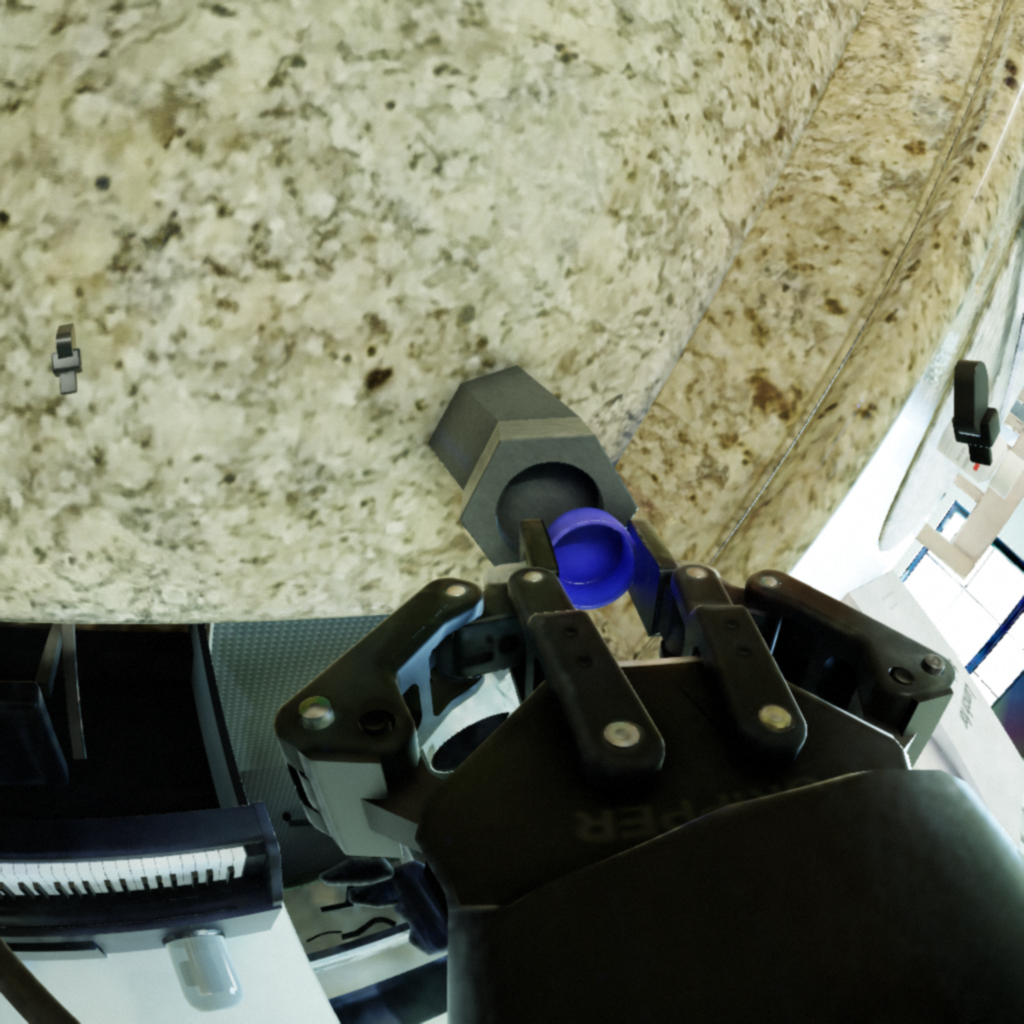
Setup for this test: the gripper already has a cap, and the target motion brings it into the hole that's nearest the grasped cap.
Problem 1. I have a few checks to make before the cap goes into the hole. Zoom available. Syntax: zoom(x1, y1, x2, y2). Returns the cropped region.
zoom(450, 360, 750, 660)
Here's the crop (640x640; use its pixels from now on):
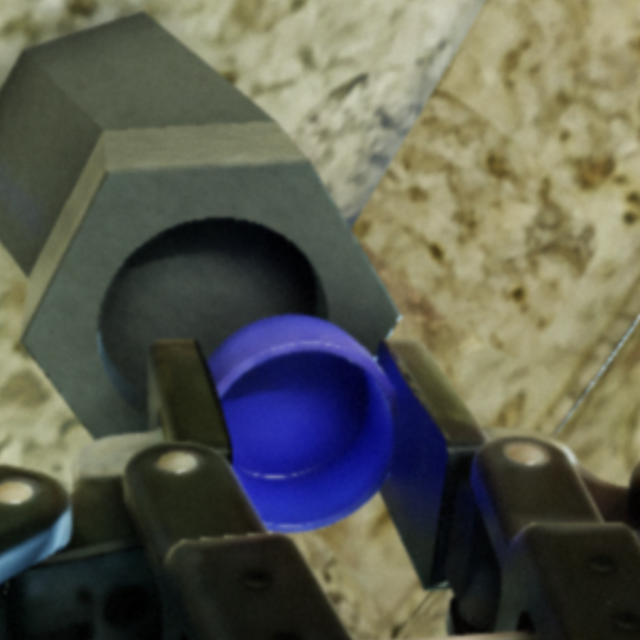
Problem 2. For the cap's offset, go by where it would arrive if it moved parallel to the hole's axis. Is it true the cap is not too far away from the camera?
No
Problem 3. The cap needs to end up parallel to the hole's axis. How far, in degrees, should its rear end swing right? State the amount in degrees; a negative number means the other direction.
-2
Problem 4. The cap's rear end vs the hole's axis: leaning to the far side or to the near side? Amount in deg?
3 degrees to the near side
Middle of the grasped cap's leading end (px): (282, 398)
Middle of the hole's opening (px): (214, 329)
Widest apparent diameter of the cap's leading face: 184 px
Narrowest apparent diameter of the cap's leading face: 163 px
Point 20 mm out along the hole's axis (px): (229, 382)
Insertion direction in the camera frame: [-0.04, -0.36, 0.93]
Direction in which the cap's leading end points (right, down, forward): [-0.05, -0.31, 0.95]
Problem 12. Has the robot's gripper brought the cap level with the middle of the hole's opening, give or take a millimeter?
No
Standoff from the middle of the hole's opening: 4.3 mm
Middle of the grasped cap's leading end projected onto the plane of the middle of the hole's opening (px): (278, 387)
